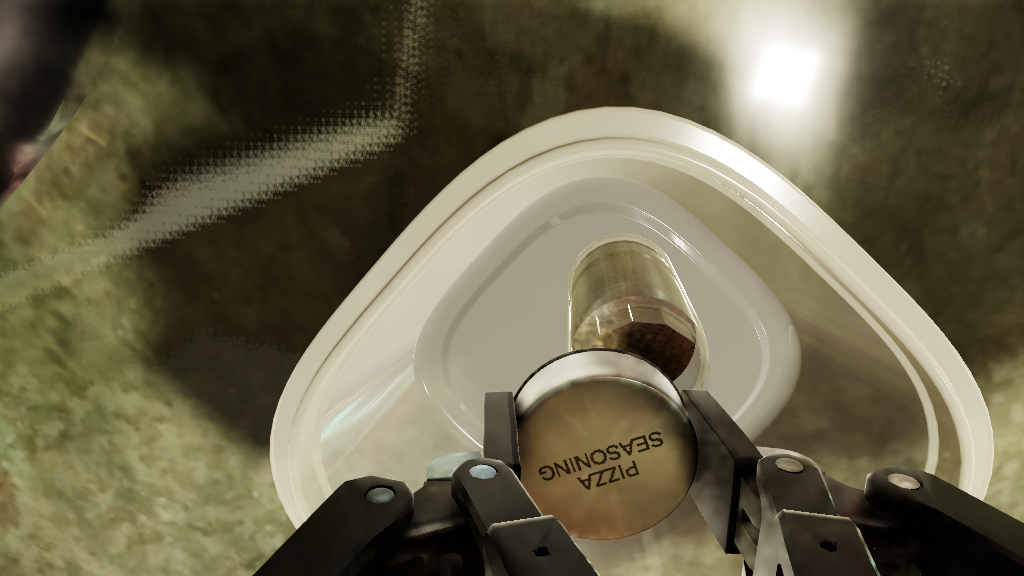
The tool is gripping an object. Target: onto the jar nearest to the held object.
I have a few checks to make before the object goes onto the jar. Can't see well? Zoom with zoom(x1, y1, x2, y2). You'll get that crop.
zoom(410, 216, 770, 576)
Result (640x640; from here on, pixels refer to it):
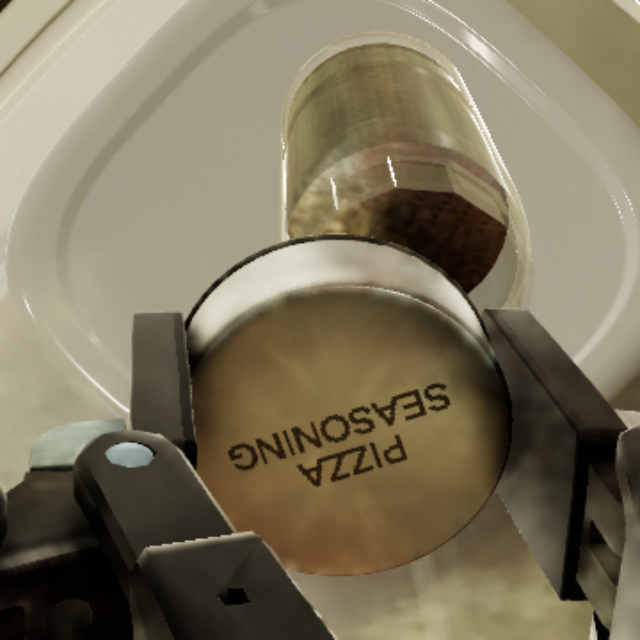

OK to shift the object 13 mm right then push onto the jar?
Not yet. Swing the object's rear end 5° left, pivoting on its leading end. Then make that move, and push it straight on.
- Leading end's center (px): x=331, y=379
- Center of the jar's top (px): x=411, y=291
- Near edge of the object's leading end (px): x=308, y=233
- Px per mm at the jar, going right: 6.5
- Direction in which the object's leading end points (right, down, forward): [0.01, -0.31, 0.95]
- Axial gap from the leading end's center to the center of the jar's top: 22 mm
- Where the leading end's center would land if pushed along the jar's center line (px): x=326, y=304
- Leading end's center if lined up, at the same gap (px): x=427, y=366
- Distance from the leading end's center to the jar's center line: 13 mm
